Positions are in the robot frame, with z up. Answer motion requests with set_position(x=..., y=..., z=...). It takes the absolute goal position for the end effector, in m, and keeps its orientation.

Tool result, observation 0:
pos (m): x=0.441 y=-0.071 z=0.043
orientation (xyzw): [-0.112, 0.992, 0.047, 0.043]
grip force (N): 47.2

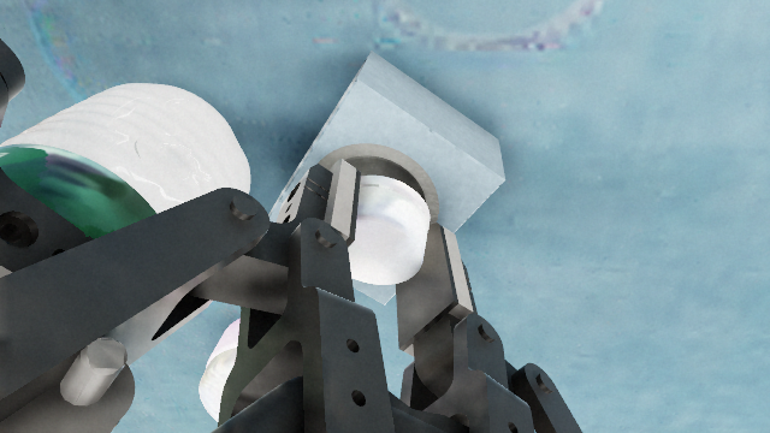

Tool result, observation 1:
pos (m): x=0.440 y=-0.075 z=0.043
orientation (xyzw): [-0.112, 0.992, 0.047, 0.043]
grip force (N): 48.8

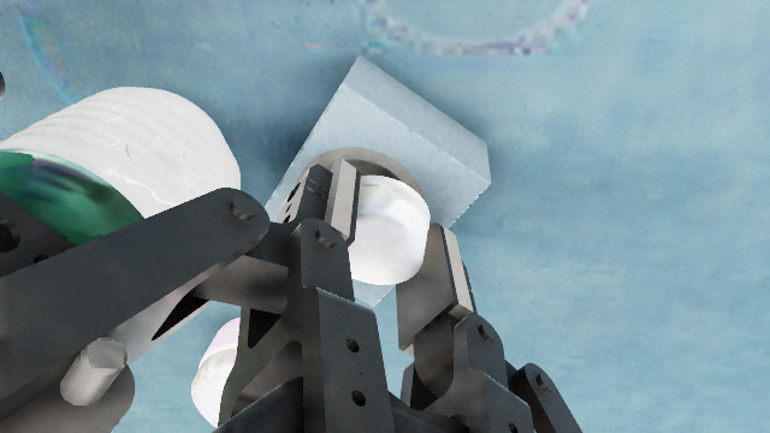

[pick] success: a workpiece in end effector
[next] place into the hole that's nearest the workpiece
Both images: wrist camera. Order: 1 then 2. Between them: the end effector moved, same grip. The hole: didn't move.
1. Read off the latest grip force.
48.8 N

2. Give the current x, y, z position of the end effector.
x=0.440 y=-0.075 z=0.043

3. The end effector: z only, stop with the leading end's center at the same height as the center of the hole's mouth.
set_position(x=0.440, y=-0.075, z=0.038)

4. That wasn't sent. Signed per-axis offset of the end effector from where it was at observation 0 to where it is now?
x=-0.001 y=-0.004 z=0.000
